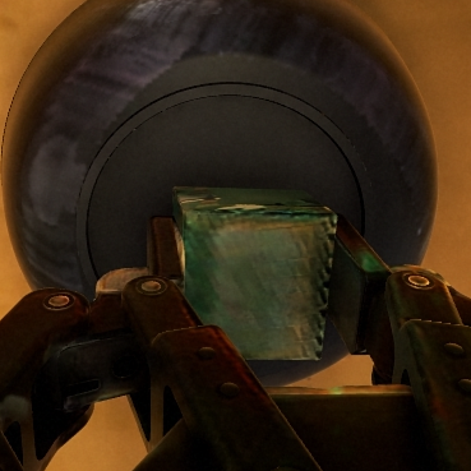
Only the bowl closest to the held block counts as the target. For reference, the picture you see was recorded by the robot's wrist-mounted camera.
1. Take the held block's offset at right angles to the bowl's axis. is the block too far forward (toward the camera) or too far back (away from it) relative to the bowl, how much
too far back, 3.7 mm

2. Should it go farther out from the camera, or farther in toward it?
Farther in toward the camera, 3.7 mm.

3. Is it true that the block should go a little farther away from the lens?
No

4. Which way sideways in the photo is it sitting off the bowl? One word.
right

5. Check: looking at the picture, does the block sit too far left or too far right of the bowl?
Too far right

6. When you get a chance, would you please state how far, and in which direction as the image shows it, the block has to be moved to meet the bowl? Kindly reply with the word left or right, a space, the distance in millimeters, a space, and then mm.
left 3.0 mm

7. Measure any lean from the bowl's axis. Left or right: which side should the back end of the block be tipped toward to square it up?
Left

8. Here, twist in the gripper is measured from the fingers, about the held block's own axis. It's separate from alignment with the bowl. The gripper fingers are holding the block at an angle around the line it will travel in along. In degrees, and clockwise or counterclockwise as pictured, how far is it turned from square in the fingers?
2 degrees, clockwise
